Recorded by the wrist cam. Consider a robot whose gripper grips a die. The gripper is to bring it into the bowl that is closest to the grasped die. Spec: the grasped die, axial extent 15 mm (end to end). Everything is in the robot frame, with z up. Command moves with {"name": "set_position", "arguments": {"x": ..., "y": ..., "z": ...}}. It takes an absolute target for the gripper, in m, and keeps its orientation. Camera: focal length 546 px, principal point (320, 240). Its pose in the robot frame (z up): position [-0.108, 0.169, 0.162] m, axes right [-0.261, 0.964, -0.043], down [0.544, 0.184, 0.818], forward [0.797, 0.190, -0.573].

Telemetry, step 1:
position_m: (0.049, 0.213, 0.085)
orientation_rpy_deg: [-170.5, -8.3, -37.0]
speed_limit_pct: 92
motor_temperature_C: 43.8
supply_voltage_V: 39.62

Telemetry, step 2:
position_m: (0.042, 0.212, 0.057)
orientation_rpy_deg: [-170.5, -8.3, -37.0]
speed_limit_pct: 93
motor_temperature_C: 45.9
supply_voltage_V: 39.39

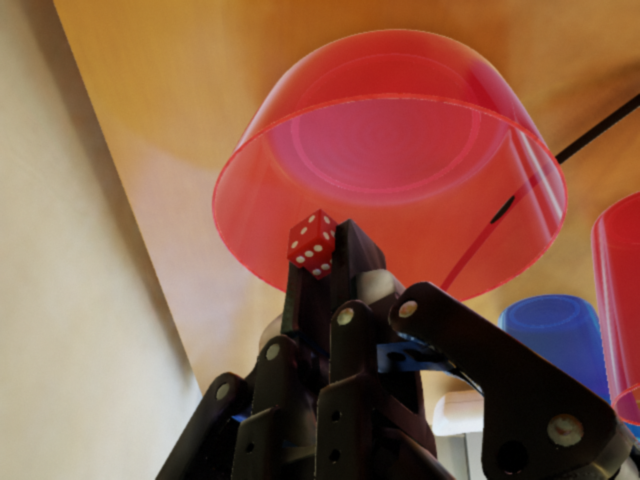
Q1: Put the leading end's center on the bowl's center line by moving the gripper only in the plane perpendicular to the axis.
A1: {"name": "set_position", "arguments": {"x": 0.042, "y": 0.235, "z": 0.057}}

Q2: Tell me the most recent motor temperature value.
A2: 45.9 C
